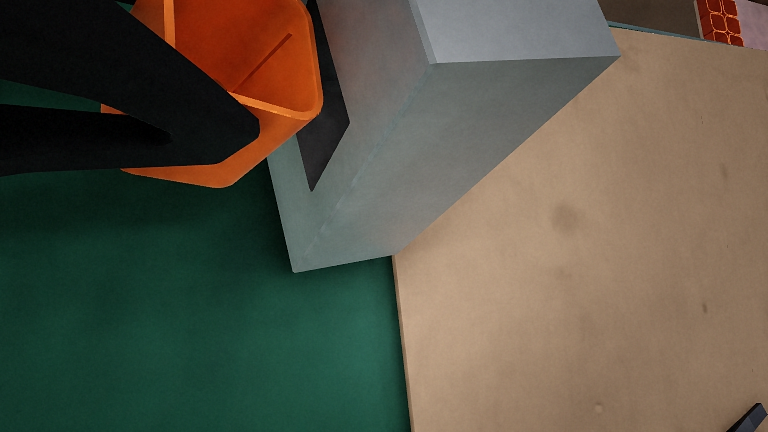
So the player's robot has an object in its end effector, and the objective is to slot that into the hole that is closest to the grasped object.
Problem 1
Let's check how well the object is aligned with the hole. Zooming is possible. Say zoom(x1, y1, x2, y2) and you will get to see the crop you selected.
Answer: zoom(140, 0, 480, 340)
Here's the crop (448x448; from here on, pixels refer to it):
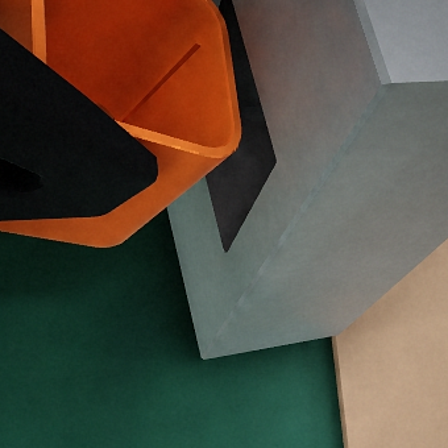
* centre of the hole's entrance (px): (225, 130)
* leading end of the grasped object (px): (176, 133)
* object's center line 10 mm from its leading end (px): (123, 117)
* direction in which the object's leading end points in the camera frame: [0.73, 0.13, 0.67]
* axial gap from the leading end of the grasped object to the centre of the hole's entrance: 9 mm
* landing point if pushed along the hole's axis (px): (225, 130)

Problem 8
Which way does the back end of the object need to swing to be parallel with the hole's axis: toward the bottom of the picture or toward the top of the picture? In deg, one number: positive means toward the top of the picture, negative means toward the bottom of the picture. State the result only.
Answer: -18.0

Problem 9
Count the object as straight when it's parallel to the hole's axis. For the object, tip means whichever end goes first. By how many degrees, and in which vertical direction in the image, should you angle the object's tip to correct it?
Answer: 18.0° up

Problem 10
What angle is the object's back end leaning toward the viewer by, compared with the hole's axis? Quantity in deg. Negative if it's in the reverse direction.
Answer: 17.1

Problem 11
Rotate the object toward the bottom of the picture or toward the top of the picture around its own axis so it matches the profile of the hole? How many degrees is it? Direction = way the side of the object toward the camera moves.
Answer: up, 0.1°
